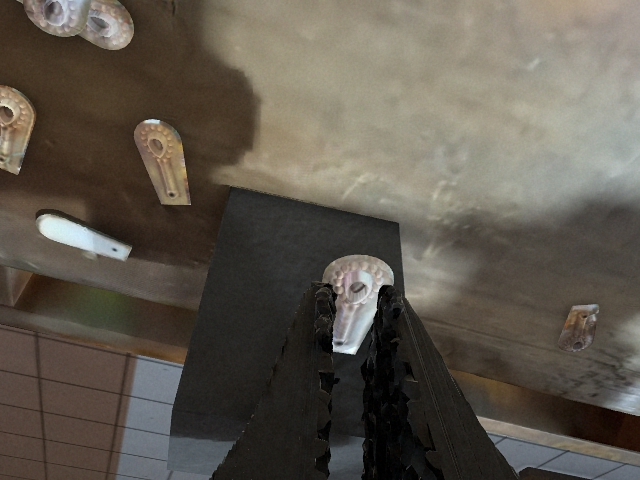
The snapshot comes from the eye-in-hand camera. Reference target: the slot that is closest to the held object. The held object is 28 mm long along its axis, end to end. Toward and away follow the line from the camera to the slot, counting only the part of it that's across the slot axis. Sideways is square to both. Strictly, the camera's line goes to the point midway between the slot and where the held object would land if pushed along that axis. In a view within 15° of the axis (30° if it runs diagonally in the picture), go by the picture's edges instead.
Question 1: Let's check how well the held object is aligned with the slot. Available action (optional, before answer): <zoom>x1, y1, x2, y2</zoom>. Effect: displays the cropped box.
<zoom>250, 220, 450, 420</zoom>
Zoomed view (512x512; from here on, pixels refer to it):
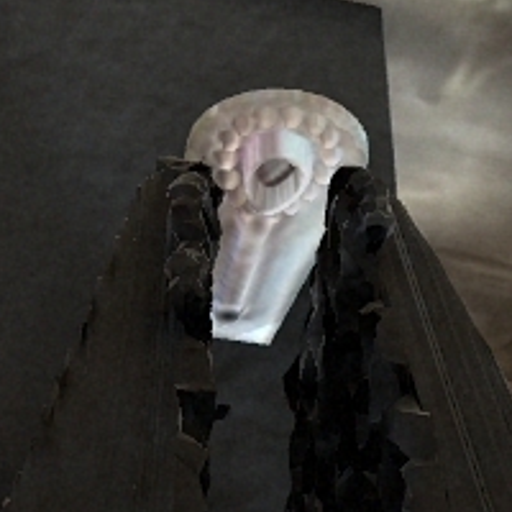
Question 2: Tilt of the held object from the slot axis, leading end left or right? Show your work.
Leading end at (216,333)
20 mm back along its center line: (270,175)
If it were straight, that would be at (293,180)
The difference has a component of 22.7 px left
At about 14.99 px/mm, that's 22.7 / 14.99 = 1.5 mm
Its rear end leans asin(1.5 / 20) = 4° that way, so its leading end points right
Answer: right
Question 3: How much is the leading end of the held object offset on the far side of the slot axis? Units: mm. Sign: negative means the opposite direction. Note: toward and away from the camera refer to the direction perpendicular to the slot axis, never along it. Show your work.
Leading end at (216,333), slot at (159,409)
Gap along the axis ≈ 10.7 mm
Pushed straight in, it lands at (182,399)
Its miss has a component of 20.4 px away from the camera
Scale that way ≈ 10.61 px/mm
Offset = 20.4 / 10.61 = 1.9 mm
Answer: +1.9
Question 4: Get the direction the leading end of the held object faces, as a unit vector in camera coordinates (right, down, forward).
[-0.16, 0.68, 0.71]
